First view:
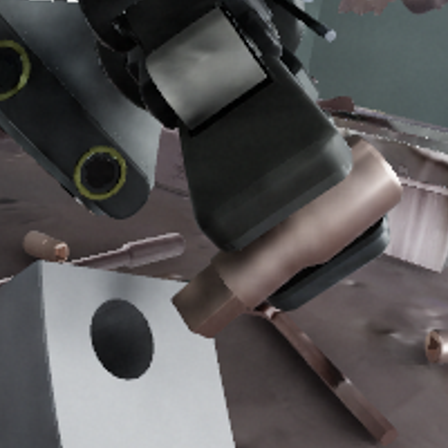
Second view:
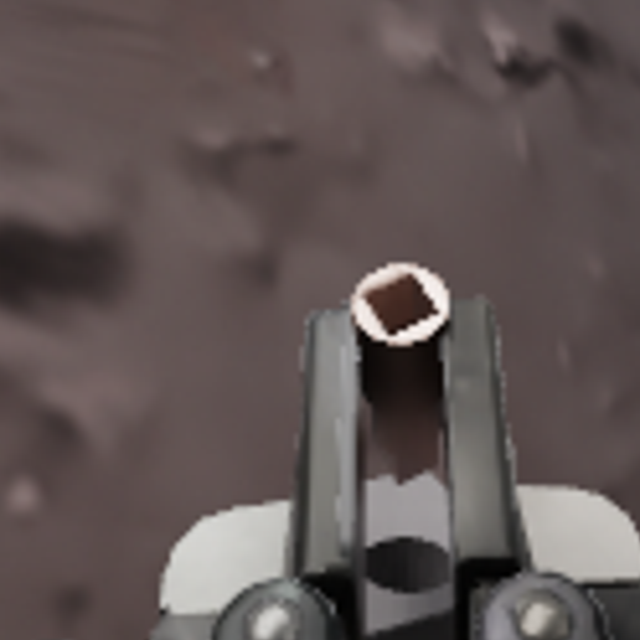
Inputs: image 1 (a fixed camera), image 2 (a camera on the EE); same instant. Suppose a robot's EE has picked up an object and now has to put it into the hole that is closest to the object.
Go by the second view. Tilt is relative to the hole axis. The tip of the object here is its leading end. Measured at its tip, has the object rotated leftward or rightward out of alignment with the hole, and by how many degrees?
Rightward, 3°
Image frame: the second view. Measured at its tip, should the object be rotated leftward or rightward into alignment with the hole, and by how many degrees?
Leftward, 3°
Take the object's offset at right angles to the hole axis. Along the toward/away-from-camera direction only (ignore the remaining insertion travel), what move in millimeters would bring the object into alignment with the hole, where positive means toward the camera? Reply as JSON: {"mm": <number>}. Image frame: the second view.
{"mm": 0.6}
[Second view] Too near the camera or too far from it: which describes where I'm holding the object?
Too far from it.
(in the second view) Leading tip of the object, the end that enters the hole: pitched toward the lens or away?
Away
